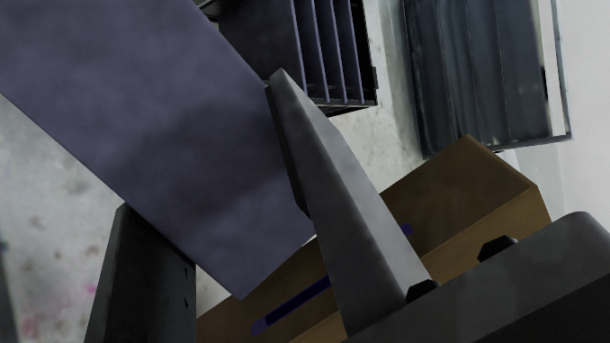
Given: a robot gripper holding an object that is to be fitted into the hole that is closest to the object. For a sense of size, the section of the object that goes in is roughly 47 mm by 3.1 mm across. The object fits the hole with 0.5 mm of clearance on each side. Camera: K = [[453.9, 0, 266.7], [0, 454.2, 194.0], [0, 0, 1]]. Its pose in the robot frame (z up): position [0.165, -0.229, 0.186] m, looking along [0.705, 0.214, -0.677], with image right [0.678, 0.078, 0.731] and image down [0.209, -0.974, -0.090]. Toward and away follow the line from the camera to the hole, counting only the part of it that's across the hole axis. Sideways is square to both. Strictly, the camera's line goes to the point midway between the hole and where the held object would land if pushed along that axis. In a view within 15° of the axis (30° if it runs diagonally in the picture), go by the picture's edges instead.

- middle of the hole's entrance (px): (327, 280)
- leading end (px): (298, 247)
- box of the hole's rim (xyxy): [266, 235, 393, 323]
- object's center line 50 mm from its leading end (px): (173, 122)
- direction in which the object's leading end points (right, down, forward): [0.66, 0.67, 0.34]
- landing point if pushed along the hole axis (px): (328, 278)

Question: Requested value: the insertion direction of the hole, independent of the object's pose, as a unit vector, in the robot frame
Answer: [0.90, -0.45, 0.00]

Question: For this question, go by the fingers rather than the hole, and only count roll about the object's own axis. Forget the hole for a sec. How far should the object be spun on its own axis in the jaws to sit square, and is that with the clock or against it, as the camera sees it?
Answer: 15 degrees with the clock

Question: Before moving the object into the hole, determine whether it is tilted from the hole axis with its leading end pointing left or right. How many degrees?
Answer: right, 1°

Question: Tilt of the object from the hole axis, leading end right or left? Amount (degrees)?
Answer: right, 1°

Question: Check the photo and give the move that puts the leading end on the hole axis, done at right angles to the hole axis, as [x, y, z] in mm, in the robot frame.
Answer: [-0.4, -0.7, 0.2]

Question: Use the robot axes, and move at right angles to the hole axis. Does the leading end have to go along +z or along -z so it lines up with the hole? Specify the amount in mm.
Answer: 0 mm

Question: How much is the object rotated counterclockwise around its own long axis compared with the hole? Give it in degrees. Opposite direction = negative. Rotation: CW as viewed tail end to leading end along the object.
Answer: 8

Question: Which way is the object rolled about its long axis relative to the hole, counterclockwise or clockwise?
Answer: counterclockwise

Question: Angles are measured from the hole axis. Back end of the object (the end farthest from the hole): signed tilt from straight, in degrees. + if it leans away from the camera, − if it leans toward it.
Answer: 13°
